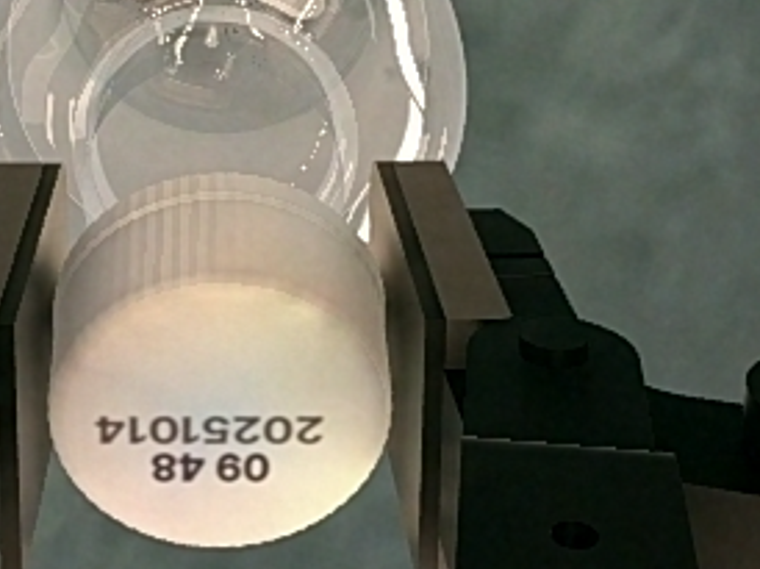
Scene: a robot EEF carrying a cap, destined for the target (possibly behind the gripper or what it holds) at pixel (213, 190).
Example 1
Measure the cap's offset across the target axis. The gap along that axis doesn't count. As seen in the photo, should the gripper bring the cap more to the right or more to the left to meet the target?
It should bring it more to the left.

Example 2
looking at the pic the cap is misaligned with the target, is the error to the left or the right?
to the right

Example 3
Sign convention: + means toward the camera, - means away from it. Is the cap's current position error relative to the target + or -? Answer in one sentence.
The error is -.

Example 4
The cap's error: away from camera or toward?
Away from the camera.

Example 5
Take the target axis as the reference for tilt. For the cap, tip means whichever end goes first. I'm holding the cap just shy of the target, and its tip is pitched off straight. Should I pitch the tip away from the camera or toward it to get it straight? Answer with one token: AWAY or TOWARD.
AWAY

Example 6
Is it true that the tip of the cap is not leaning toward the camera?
No

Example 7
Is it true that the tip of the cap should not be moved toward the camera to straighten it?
Yes
